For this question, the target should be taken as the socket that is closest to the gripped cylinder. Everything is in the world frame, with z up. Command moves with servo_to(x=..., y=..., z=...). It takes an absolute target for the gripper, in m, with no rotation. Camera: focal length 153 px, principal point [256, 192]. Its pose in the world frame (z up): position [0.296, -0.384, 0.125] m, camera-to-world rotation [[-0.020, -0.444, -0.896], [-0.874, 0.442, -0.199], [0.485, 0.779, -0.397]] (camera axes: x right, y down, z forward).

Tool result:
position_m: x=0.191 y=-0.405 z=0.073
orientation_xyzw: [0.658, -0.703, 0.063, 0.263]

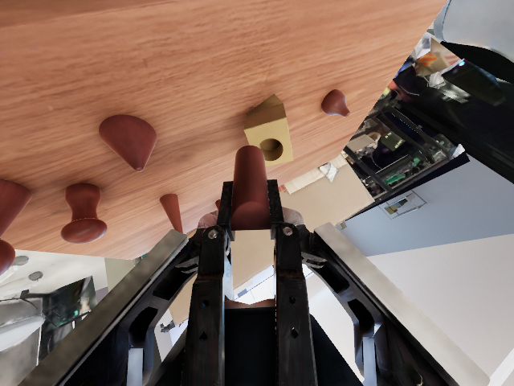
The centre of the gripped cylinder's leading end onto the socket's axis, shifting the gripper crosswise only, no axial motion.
servo_to(x=0.183, y=-0.421, z=0.085)
